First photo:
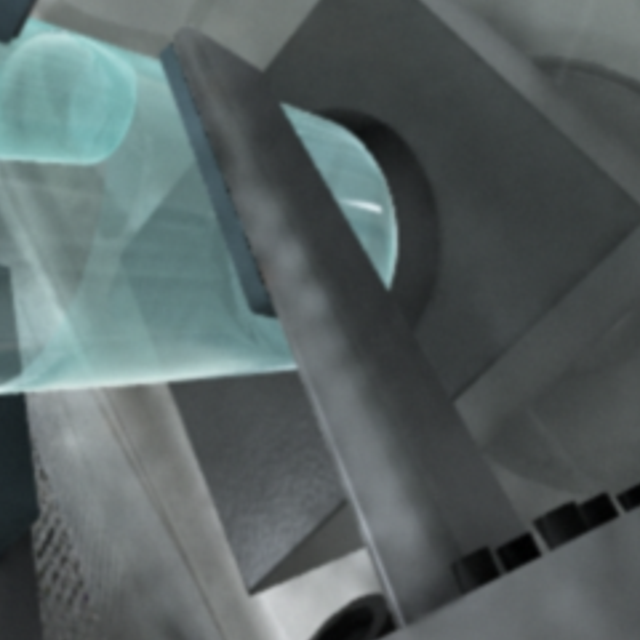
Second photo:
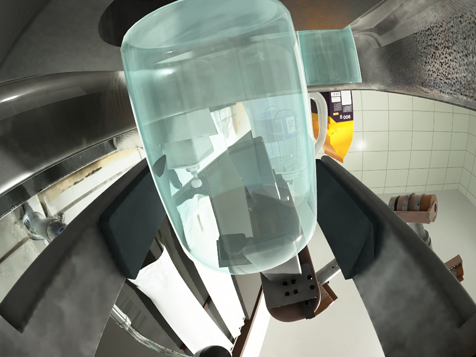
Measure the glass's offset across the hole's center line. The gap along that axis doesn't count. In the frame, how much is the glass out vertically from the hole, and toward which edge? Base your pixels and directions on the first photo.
1.7 mm, toward the bottom edge

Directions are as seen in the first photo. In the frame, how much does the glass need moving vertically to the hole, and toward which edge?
1.7 mm, toward the top edge

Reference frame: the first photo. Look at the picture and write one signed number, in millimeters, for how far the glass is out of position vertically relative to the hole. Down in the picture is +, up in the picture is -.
+1.7 mm

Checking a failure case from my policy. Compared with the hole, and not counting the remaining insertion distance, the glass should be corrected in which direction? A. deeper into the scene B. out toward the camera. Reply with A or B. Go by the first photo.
B

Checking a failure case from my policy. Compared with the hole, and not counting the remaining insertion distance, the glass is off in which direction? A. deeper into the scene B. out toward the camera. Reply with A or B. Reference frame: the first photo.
A

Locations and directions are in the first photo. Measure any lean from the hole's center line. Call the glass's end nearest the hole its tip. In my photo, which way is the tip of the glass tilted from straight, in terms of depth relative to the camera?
Toward the camera

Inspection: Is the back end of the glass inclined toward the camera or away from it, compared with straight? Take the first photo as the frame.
The back end is inclined 2° away from the camera.

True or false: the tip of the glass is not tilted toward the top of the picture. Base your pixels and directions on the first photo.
True

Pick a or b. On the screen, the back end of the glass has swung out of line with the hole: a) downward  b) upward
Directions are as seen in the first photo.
b

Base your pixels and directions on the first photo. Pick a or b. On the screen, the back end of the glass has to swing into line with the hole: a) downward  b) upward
a
